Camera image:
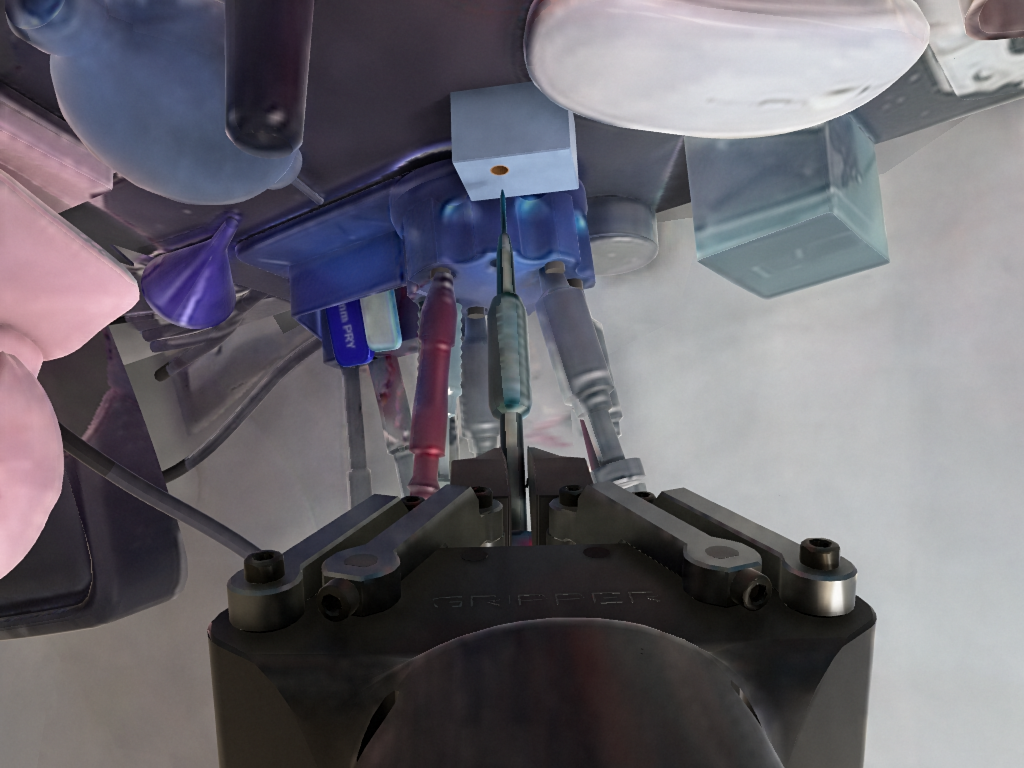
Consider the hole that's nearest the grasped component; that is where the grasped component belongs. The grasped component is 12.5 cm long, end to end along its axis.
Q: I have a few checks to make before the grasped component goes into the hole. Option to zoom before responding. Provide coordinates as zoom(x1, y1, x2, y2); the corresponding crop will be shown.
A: zoom(420, 140, 560, 280)
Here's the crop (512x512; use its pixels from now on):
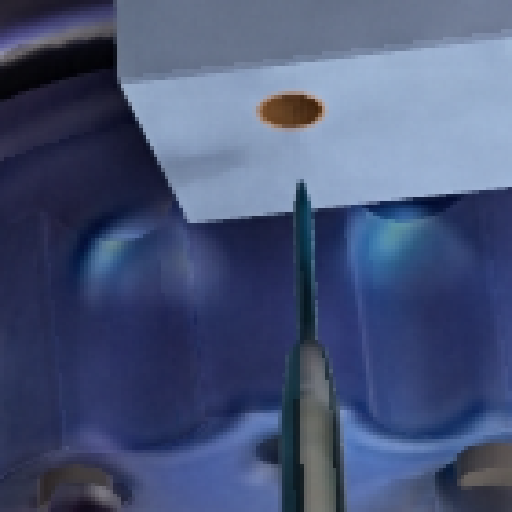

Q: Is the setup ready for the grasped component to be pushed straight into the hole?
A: Not yet. Swing the grasped component's tail end 15° farther from the camera, pivoting on its leading end. Shift the grasped component 0.6 mm left and 3.8 mm closer to the camera. Then push it straight in.
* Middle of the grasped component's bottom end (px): (301, 183)
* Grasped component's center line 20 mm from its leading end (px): (309, 367)
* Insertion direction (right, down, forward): [-0.04, -0.97, 0.24]
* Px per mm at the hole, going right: 11.7
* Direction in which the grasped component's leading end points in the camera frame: [-0.04, -0.88, 0.48]
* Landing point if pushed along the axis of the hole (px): (299, 132)
